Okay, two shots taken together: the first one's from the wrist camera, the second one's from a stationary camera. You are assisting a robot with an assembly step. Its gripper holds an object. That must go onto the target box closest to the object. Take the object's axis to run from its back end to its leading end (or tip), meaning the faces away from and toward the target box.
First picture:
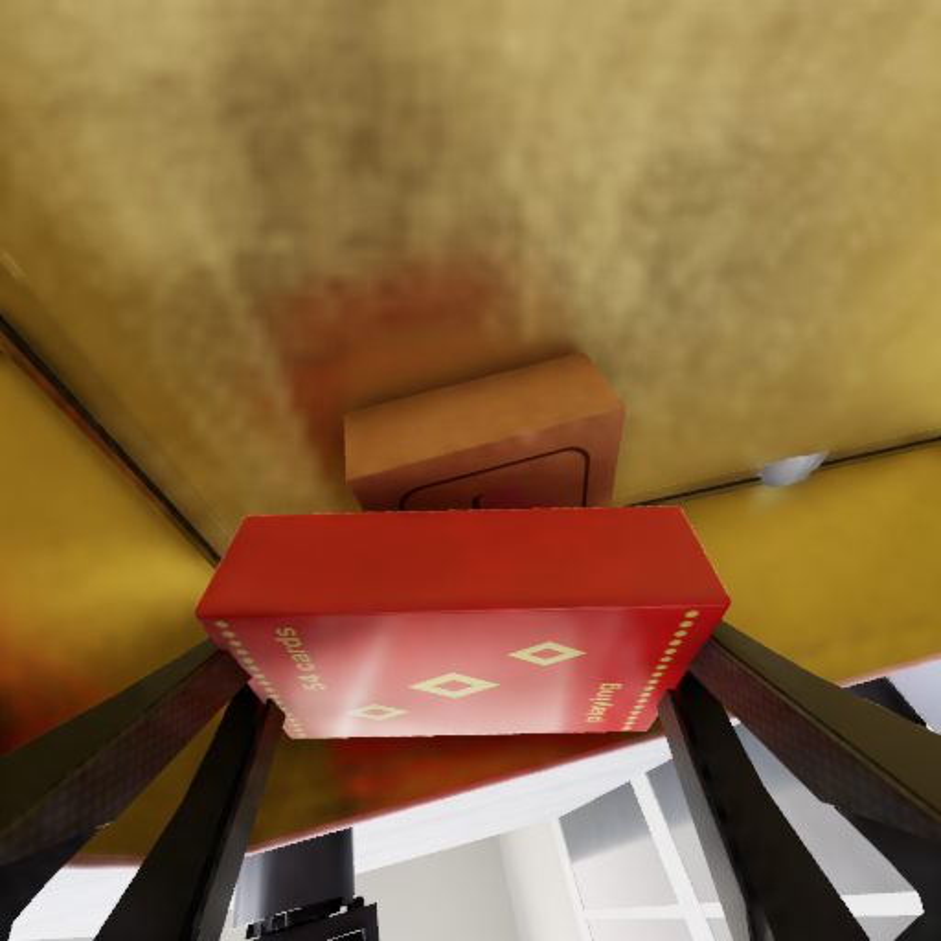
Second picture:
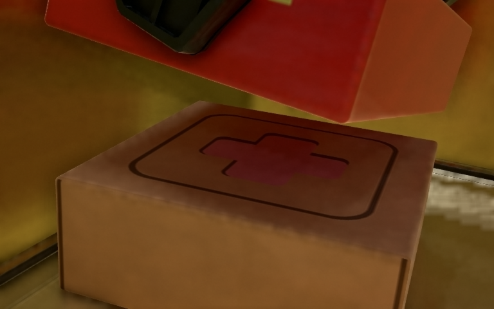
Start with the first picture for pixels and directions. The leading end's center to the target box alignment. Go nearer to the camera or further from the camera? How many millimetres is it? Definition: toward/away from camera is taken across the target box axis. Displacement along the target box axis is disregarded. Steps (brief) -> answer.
The first picture: leading end at [465, 589], target box at [502, 526]
The second picture: leading end at [285, 78], target box at [274, 154]
Let g be the gap along the axis, d the offset away from the first picture's camera, and s the offset to the right in the first picture
s ≈ -12.7 mm
In the first picture it looks 11.1 mm out along the axis: 0.82 g + 0.56 d + 0.04 s = 11.1
In the second picture it looks 0.8 mm across the axis (right is positive): -0.97 d - 0.25 s = 0.8
Solving: g = 12.5 mm, d = 2.4 mm
So: Nearer, 2.4 mm
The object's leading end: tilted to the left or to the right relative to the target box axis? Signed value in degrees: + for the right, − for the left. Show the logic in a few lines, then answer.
Leading end at [465, 589]
20 mm back along its center line: [466, 675]
If it were straight, that would be at [486, 676]
The difference has a component of 18.3 px to the left
At about 4.99 px/mm, that's 18.3 / 4.99 = 3.7 mm
Its back end leans asin(3.7 / 20) = 11° that way, so its leading end points to the right
So: 11
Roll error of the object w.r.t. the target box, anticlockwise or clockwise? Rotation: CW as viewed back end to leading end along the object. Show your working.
Across its leading end, its midline runs from [284, 593] to [647, 585]
Matched to the target box, that would run from [294, 608] to [651, 568]
So it's rolled about 8° clockwise
So: Clockwise
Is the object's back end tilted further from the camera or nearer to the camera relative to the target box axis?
Nearer
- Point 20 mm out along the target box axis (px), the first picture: [526, 598]
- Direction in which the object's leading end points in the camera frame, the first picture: [-0.01, -0.64, 0.76]
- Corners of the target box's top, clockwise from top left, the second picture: [50, 175], [197, 96], [440, 139], [414, 261]
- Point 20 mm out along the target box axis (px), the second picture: [284, 53]
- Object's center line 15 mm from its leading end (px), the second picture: [306, 6]
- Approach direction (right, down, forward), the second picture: [-0.08, 0.93, 0.35]
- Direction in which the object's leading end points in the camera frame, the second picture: [-0.26, 0.94, 0.21]
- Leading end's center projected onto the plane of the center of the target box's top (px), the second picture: [279, 134]
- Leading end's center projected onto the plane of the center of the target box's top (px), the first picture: [455, 545]
